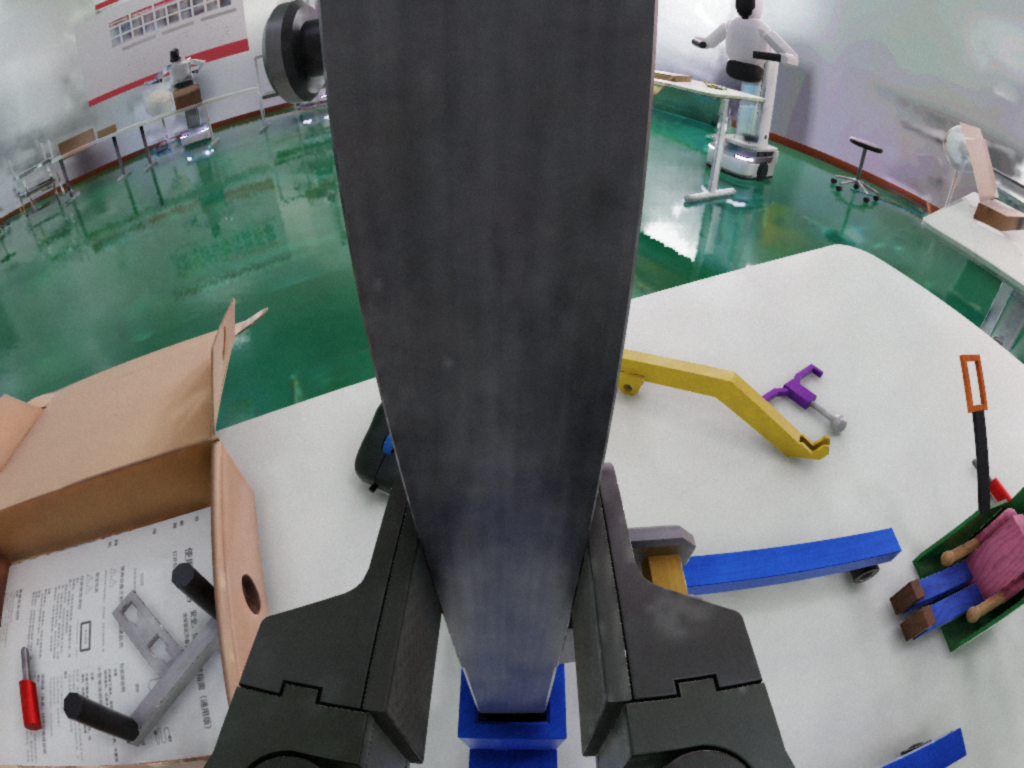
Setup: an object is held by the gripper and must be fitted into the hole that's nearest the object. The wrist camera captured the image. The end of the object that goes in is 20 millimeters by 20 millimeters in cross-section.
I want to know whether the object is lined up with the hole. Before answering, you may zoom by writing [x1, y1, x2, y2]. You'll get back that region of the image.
[440, 598, 610, 768]
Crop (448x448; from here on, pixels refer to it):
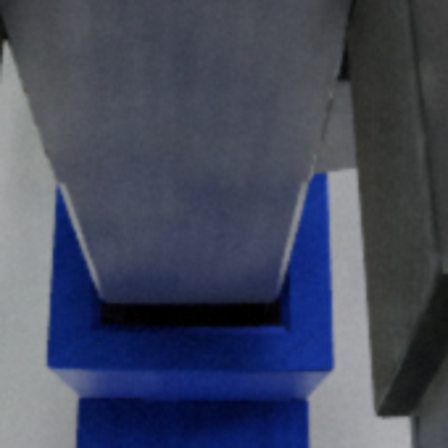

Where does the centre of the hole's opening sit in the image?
(191, 243)

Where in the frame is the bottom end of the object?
(189, 224)

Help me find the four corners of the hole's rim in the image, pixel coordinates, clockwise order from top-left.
(103, 158), (282, 159), (285, 328), (95, 326)

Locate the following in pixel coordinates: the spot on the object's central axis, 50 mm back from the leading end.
(183, 72)

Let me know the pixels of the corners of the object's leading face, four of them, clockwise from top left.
(104, 146), (273, 145), (279, 303), (99, 304)

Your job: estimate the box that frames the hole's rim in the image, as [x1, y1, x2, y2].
[95, 158, 285, 328]

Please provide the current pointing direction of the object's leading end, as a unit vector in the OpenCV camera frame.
[0.01, 0.77, 0.64]

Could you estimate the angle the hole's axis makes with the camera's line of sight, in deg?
11.8°

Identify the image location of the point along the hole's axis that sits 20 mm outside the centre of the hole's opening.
(189, 205)

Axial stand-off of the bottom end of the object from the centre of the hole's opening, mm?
Hard to tell when looking along the axis: probably 0 to 8 mm. A side view would help.

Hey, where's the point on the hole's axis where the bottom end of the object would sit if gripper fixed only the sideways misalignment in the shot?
(191, 240)

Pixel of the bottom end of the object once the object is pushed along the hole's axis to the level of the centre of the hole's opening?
(189, 227)

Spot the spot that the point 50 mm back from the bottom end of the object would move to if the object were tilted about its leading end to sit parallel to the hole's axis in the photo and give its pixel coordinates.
(181, 95)

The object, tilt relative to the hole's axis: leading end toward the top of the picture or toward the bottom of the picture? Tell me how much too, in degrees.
down, 2.3°

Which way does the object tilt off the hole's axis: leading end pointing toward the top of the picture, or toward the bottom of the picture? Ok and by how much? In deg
down, 2.3°

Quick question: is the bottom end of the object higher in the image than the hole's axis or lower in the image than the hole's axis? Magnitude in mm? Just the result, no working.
higher, 2.0 mm

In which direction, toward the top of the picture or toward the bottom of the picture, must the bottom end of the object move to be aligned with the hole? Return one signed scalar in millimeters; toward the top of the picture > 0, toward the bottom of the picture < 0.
-2.0

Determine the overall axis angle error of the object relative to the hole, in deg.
2.3°
